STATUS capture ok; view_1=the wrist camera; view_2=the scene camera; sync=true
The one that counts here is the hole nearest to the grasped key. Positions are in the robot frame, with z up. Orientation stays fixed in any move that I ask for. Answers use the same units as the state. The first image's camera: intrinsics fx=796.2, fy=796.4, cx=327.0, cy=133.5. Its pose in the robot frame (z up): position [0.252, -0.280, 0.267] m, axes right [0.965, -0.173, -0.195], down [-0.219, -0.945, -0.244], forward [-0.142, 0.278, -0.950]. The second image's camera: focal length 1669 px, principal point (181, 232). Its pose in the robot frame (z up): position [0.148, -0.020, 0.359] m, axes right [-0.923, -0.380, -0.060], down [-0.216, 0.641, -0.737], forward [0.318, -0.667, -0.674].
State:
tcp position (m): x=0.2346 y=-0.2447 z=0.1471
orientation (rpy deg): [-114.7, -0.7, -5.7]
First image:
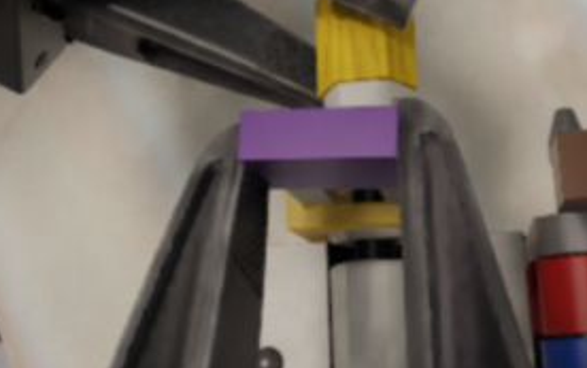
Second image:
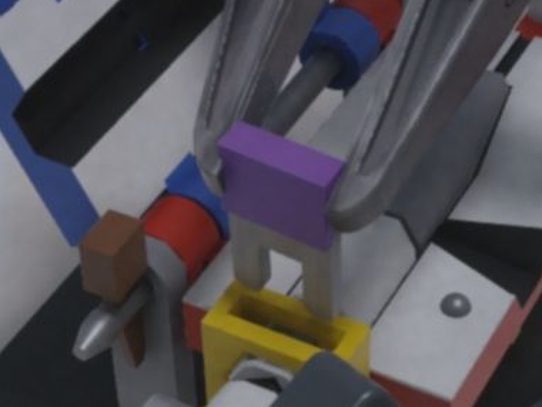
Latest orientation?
[-114.7, -0.7, -5.7]
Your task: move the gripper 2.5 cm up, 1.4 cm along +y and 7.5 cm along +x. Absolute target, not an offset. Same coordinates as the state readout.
x=0.3096 y=-0.2307 z=0.1721
